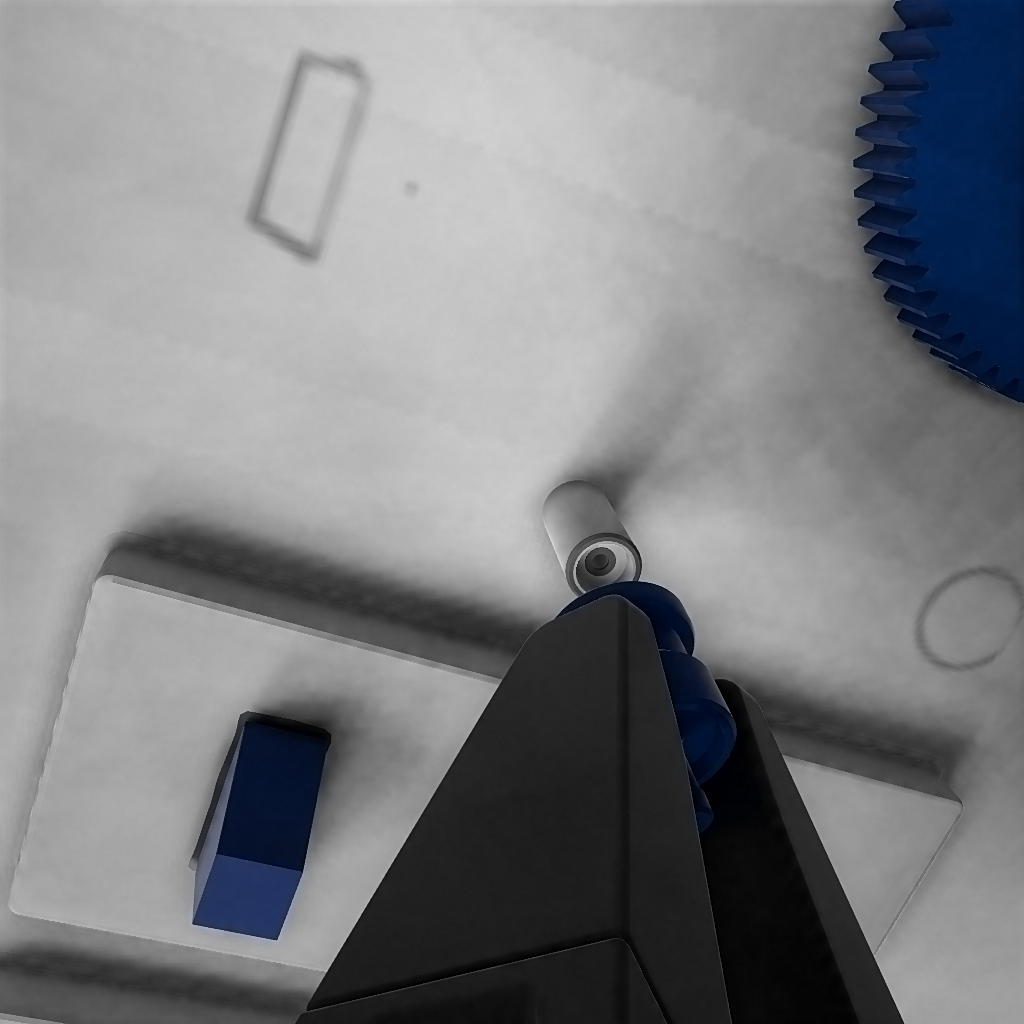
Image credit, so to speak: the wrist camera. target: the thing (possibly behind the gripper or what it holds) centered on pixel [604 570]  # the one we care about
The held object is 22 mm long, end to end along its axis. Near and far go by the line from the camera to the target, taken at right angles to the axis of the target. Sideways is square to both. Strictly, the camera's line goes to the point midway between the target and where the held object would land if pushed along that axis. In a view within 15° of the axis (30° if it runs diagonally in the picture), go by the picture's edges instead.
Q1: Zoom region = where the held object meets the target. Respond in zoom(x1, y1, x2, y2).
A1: zoom(470, 490, 710, 730)
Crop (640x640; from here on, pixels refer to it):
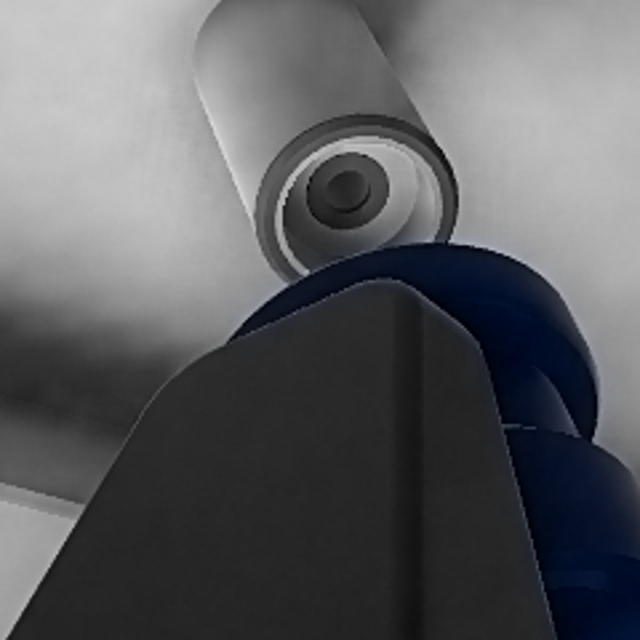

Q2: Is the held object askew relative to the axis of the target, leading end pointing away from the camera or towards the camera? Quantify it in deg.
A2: towards, 15°

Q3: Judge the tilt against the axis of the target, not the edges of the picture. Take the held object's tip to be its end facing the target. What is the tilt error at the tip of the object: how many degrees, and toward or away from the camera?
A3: 15° toward the camera
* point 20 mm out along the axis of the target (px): (483, 465)
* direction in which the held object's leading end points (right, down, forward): [-0.21, -0.59, 0.78]
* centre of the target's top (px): (359, 214)
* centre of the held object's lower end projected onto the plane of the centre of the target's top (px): (315, 238)
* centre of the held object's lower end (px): (383, 387)
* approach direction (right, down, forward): [-0.13, -0.37, 0.92]
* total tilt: 15°
